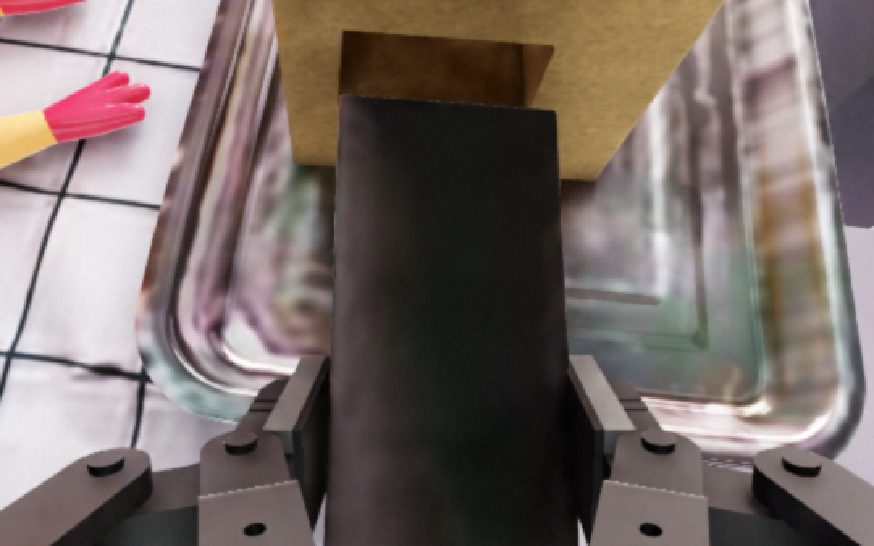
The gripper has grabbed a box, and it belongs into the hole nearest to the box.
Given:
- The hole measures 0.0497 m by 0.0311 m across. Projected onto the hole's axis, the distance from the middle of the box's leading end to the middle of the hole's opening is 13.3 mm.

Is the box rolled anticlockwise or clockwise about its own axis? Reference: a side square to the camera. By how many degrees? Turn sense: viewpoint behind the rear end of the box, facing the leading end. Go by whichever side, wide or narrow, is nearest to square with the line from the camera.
9° clockwise

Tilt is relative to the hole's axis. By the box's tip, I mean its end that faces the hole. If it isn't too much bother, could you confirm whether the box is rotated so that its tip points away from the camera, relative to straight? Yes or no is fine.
No

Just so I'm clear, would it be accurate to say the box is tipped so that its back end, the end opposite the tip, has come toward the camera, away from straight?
No

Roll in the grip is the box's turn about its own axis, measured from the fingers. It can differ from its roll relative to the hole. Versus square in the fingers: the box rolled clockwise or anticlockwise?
clockwise

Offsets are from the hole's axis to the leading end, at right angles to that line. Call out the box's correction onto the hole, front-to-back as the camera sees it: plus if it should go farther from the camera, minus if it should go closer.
-1.8 mm

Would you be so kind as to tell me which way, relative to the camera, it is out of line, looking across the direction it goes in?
Away from the camera

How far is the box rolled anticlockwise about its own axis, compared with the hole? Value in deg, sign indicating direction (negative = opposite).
-2

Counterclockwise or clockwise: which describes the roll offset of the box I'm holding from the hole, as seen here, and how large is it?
Clockwise, 2°.

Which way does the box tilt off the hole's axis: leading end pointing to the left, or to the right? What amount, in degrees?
0°

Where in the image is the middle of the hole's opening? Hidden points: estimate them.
(439, 78)

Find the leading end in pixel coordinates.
(441, 129)

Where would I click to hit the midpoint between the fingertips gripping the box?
(446, 407)

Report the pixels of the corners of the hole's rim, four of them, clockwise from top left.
(336, 29), (557, 45), (525, 118), (337, 106)

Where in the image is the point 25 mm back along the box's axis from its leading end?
(441, 229)

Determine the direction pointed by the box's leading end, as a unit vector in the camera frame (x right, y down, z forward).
[0.00, -0.95, 0.32]

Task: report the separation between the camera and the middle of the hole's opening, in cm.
17.6 cm
